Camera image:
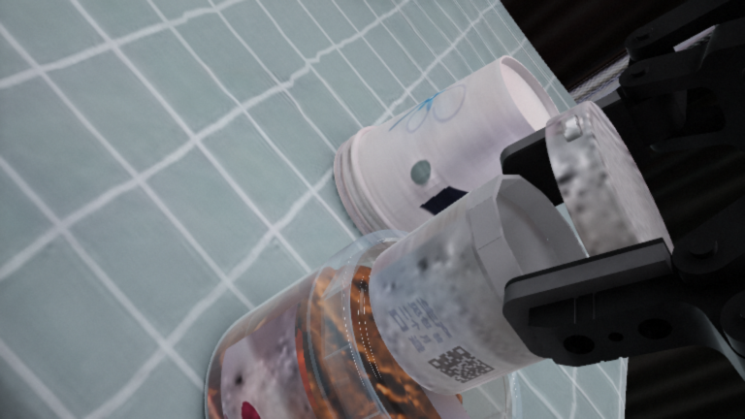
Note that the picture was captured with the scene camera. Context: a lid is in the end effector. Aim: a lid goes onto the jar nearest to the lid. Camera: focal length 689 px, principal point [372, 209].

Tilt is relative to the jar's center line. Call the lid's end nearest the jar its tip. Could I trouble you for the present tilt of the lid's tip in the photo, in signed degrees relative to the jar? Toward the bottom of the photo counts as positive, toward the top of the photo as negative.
-6°
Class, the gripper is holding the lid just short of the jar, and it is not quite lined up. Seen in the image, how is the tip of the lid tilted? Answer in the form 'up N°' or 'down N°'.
up 6°
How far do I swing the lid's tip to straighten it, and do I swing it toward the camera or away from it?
6°, away from the camera
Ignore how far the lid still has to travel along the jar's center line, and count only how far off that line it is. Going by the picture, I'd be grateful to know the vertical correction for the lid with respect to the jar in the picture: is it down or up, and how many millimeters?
Down, 2.2 mm
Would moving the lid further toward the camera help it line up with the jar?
No
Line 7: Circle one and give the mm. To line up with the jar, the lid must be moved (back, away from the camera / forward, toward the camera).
Back, away from the camera, 2.2 mm
